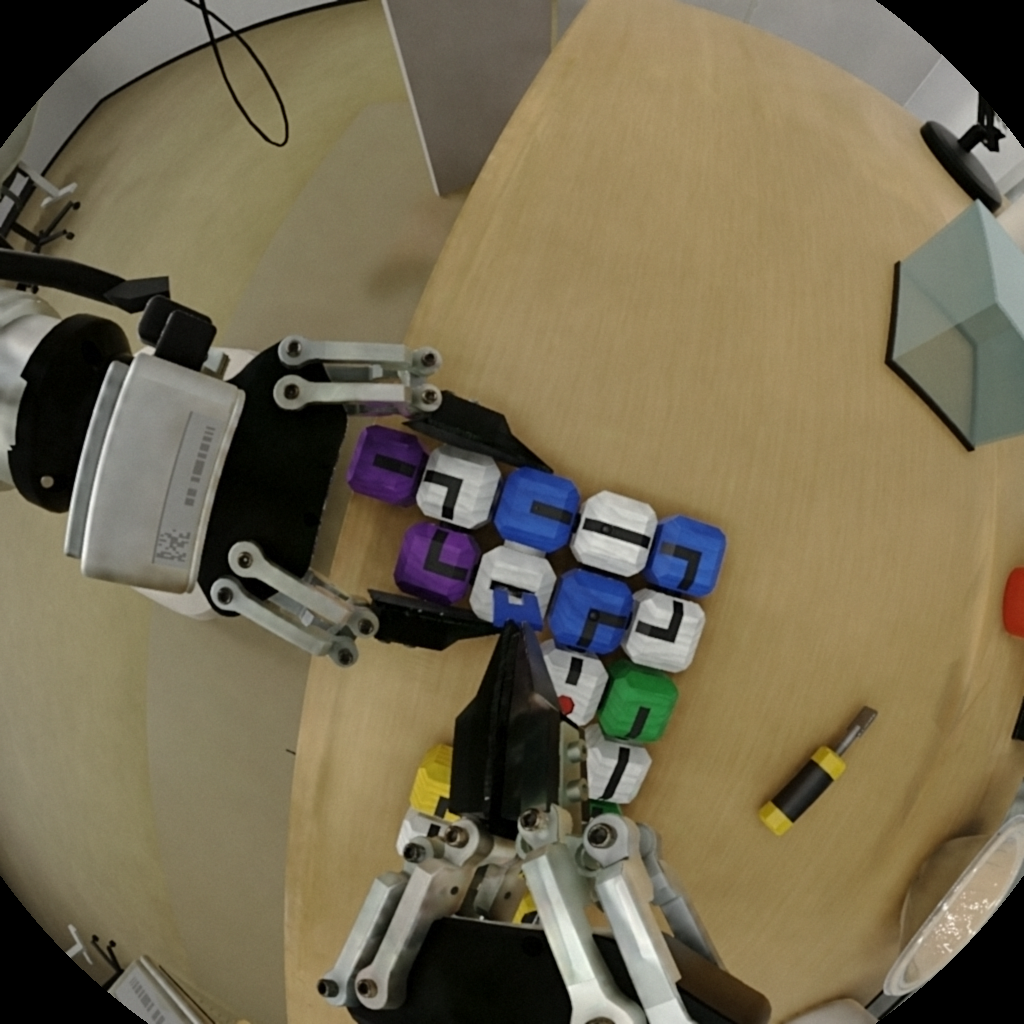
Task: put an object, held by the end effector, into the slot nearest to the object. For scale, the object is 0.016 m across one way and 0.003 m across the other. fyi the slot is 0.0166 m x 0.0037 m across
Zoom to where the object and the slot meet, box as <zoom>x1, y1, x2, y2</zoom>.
<zoom>470, 560, 570, 660</zoom>
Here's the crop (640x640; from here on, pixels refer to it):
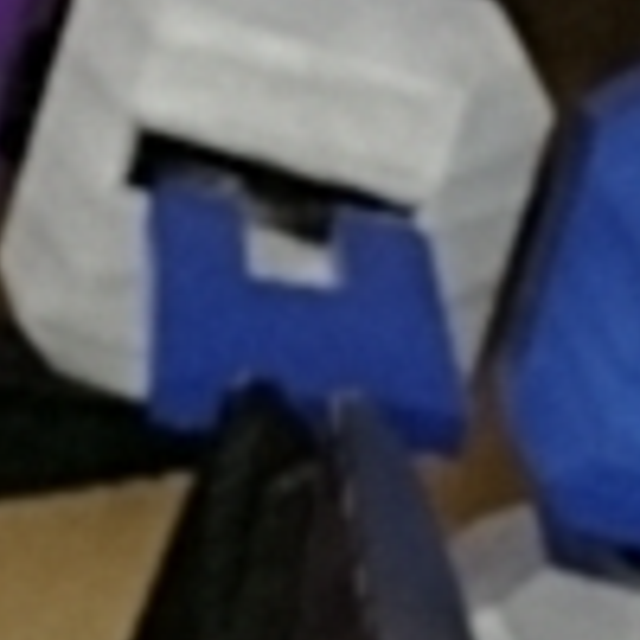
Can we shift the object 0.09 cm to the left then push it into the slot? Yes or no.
No. Tilt the object's tail end 5.3 degrees to the left and 21.9 degrees toward the top of the picture, pivoting on its leading end. Turn it 6.2 degrees clockwise, as seen from its tail end. Then make that move, and guide it straight in.
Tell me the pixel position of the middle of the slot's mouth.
(268, 198)
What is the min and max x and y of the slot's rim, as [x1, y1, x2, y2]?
[120, 123, 418, 272]
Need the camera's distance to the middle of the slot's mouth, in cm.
16.0 cm
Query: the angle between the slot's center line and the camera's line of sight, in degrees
6.8 degrees
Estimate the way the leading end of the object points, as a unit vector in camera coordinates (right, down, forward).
[-0.06, -0.31, 0.95]
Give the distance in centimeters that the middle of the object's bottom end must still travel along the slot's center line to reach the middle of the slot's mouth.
Unclear from nearly end-on: probably 0.00 to 1.20 cm. A side view would settle it.
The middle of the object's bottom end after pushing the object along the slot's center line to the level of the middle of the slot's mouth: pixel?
(284, 201)
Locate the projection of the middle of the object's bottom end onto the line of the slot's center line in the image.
(266, 204)
